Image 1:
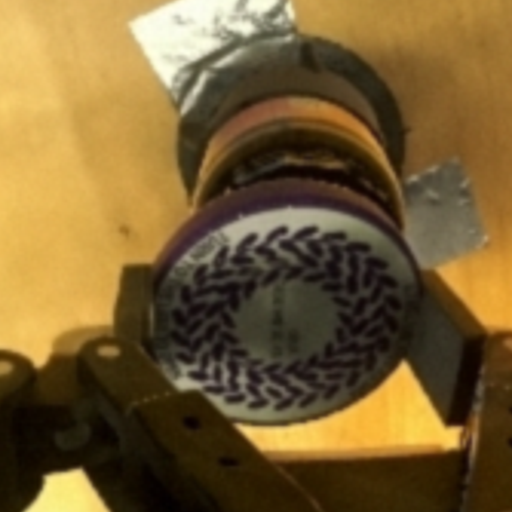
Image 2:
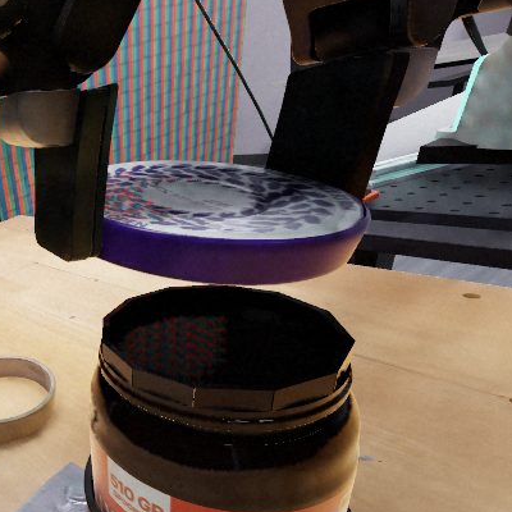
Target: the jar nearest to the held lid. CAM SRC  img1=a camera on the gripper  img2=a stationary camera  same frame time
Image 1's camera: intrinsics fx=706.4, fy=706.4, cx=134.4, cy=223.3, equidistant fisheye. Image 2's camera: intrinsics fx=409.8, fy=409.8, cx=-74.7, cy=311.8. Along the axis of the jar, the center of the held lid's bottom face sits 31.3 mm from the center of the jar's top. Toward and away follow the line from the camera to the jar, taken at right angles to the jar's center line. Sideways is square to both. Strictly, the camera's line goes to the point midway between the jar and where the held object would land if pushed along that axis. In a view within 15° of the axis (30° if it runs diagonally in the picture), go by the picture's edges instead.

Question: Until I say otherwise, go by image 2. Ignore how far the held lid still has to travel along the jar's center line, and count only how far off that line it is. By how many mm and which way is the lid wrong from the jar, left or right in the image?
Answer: 7.2 mm left

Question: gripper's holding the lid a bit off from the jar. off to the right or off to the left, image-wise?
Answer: to the left

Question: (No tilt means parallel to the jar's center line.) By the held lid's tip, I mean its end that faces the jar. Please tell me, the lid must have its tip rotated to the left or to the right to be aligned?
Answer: To the right.

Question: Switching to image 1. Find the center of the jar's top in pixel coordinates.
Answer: (301, 265)

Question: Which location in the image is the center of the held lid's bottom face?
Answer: (281, 302)

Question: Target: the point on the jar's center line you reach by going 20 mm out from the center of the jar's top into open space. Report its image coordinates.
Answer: (304, 296)

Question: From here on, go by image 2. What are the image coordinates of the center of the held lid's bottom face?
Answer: (183, 228)

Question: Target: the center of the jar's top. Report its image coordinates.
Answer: (210, 327)

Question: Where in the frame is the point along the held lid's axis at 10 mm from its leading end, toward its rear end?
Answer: (194, 190)

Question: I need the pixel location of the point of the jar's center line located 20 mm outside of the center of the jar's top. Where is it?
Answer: (214, 264)

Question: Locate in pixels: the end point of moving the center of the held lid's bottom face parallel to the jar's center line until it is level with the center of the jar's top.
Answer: (180, 328)

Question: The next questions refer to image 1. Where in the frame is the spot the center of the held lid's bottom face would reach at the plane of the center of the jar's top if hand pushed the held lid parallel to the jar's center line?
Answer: (280, 251)

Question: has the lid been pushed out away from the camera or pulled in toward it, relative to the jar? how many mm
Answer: pulled in toward the camera, 4.6 mm
